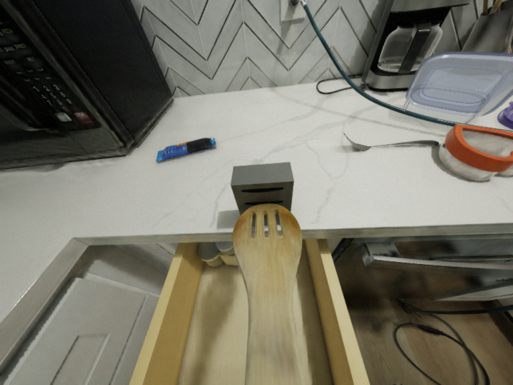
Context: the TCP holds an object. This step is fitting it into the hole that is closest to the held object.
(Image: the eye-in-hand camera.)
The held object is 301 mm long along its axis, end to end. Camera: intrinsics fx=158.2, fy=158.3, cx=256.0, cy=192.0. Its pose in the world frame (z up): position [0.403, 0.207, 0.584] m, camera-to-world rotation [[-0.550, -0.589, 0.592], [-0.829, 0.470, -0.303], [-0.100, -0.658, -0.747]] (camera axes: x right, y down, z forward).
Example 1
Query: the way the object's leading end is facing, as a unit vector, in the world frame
[0.77, -0.49, -0.41]

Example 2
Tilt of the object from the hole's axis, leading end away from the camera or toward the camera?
Away

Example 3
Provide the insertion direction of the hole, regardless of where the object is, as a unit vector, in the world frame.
[0.83, -0.56, 0.00]
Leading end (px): (265,204)
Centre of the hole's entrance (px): (263,203)
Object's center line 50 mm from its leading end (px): (266,230)
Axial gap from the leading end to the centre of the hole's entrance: 1.5 mm
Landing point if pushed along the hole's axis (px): (265,203)
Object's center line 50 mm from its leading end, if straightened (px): (266,244)
